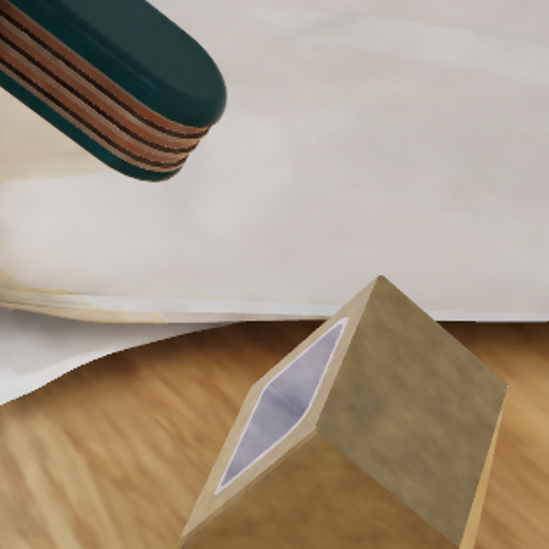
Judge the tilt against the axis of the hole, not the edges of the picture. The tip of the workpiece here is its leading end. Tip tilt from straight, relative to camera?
2.5° toward the camera.

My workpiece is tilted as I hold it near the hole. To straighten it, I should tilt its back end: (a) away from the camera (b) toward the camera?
b

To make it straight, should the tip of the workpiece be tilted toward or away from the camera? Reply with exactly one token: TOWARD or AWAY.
AWAY

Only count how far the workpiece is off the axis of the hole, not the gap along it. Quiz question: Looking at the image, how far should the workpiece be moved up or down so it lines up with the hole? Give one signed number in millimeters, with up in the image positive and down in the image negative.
-21.2 mm

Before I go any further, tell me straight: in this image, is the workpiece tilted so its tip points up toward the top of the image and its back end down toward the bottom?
Yes

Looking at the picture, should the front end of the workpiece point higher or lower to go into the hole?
lower
